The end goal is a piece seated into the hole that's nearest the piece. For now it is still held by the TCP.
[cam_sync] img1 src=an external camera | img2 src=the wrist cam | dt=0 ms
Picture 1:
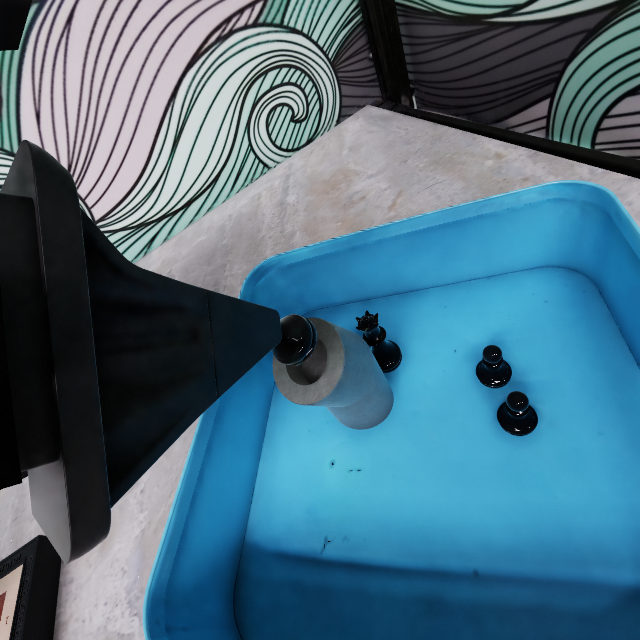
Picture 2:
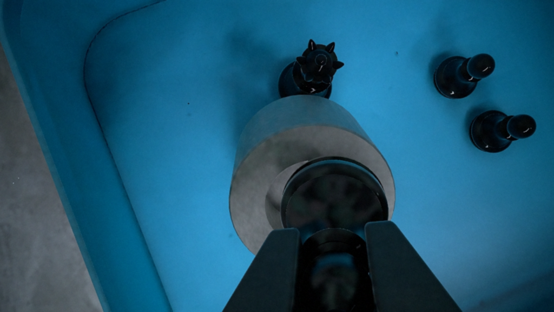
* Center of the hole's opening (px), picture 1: (305, 359)
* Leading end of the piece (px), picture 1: (298, 341)
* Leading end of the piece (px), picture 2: (333, 200)
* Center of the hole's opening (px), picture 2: (312, 204)
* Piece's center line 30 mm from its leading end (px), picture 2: (336, 305)
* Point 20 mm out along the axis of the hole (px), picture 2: (325, 257)
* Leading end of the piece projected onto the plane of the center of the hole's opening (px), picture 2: (325, 178)
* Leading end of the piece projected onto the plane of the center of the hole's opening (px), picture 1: (313, 346)
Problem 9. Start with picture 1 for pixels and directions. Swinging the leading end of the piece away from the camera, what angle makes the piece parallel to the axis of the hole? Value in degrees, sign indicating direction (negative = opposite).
8
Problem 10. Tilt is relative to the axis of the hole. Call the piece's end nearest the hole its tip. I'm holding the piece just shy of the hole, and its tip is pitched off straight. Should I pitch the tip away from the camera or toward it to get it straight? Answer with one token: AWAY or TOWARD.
AWAY
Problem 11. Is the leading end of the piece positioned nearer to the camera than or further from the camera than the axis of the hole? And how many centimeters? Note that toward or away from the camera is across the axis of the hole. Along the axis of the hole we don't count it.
Nearer, 0.23 cm
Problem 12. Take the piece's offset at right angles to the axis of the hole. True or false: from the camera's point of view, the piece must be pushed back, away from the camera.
True
